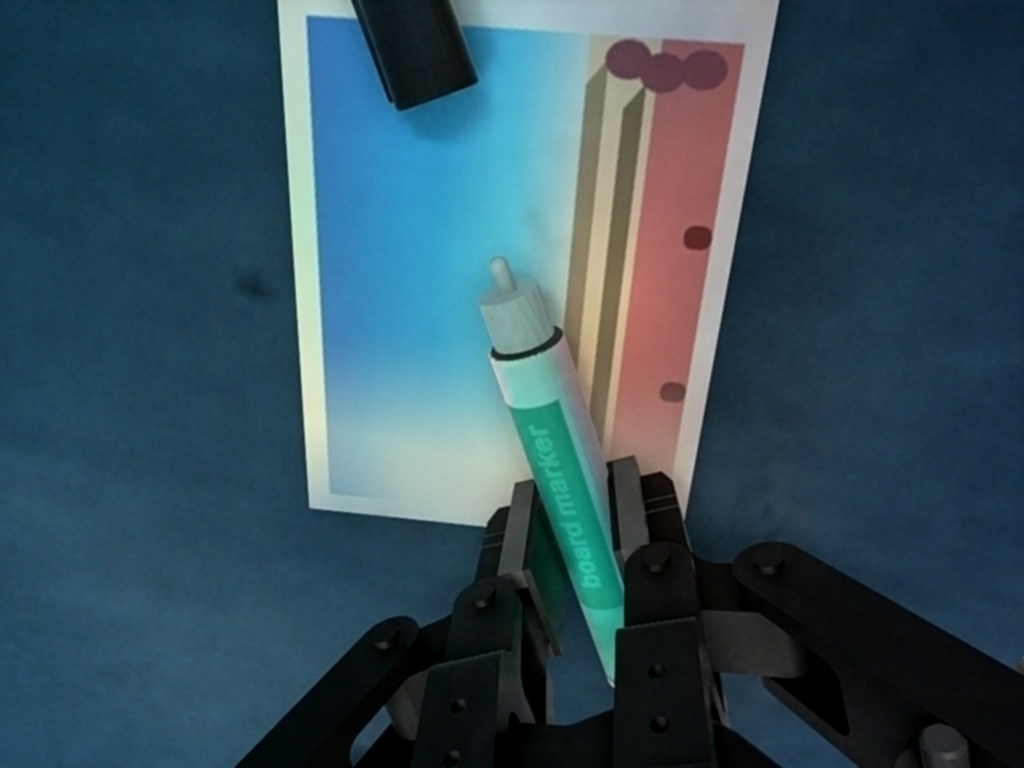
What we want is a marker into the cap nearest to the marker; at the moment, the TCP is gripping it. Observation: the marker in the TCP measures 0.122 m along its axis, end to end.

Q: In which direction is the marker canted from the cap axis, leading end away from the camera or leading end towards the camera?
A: Towards
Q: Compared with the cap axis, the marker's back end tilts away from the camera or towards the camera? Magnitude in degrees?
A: 3° away
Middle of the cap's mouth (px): [438, 97]
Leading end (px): [496, 256]
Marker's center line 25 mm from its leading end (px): [534, 368]
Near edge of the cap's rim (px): [438, 98]
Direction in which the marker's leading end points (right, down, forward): [-0.31, -0.86, -0.41]
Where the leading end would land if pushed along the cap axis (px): [440, 97]
